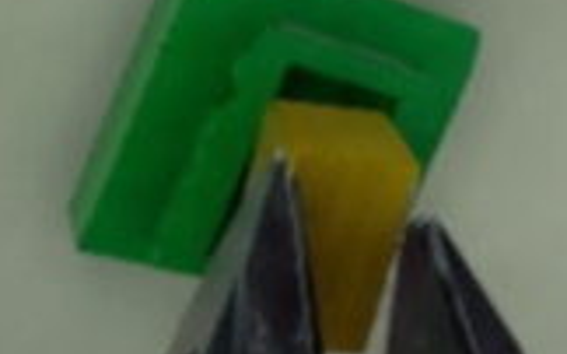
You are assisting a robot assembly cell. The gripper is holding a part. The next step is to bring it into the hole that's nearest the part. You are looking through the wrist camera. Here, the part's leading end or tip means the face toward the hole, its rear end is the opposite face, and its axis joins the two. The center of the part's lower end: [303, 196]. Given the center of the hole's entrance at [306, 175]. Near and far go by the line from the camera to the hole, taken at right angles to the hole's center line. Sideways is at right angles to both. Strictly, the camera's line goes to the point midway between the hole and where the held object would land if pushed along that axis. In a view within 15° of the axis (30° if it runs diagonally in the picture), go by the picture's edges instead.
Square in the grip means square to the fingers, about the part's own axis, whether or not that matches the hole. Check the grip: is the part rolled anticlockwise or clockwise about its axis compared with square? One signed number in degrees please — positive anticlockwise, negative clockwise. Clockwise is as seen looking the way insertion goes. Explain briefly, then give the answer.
Across its leading end, its midline runs from [243, 190] to [362, 201]
Square in the fingers, that would run from [245, 183] to [359, 209]
So it's rolled about 8° anticlockwise
Answer: +8

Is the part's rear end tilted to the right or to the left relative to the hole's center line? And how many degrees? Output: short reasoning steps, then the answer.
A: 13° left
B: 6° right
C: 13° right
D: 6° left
Leading end at [303, 196]
10 mm back along its center line: [322, 239]
If it were straight, that would be at [330, 235]
The difference has a component of 8.3 px to the left
At about 8.63 px/mm, that's 8.3 / 8.63 = 1.0 mm
Its rear end leans asin(1.0 / 10) = 6° that way, so its leading end points to the right
Answer: D

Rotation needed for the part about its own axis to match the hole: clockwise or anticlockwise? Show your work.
Across its leading end, its midline runs from [243, 190] to [362, 201]
Matched to the hole, that would run from [246, 180] to [358, 211]
So it's rolled about 10° anticlockwise
Answer: clockwise

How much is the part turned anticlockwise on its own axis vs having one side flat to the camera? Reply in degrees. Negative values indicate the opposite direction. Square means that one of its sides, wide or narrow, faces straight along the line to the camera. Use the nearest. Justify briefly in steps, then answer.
Across its leading end, its midline runs from [243, 190] to [362, 201]
Square to the camera, that would run from [245, 224] to [360, 169]
So it's rolled about 35° clockwise
Answer: -35

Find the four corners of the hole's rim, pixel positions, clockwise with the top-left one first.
[288, 61], [403, 97], [322, 280], [204, 256]

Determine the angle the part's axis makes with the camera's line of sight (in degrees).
33

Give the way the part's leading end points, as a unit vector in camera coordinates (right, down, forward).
[-0.29, -0.28, 0.91]

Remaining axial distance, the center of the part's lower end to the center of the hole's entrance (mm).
3.8 mm

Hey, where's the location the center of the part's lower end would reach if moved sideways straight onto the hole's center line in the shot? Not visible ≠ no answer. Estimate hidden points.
[315, 188]

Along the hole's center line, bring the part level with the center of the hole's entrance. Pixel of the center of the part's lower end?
[294, 183]
